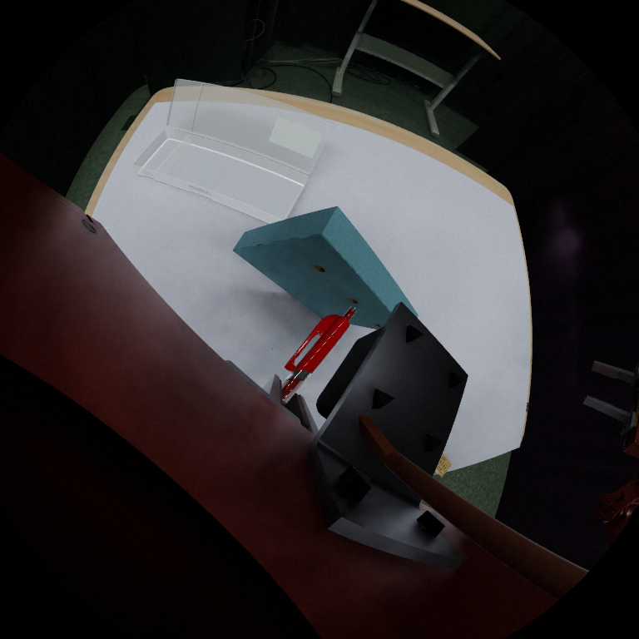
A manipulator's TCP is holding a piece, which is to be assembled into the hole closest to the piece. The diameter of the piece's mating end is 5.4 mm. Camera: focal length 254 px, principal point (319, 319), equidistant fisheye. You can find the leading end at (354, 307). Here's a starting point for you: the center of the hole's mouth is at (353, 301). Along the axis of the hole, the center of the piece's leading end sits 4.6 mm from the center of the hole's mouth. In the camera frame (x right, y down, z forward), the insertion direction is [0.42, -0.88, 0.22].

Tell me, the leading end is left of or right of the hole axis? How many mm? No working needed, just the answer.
Right, 2.9 mm

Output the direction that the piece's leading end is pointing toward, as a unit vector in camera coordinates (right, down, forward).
[0.62, -0.73, 0.30]

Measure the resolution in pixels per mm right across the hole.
1.4

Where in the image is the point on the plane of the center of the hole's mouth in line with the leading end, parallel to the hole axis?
(357, 302)

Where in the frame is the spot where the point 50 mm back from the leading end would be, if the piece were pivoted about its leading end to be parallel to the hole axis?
(324, 374)

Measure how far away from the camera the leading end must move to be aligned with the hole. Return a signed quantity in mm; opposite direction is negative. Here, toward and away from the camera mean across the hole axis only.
+1.3

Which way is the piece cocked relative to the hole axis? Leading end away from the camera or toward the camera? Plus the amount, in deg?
Away, 7°

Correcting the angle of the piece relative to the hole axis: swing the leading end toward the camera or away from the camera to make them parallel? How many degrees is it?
Toward, 7°

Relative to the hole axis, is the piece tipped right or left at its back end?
Left

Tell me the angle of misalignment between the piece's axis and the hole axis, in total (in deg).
15°
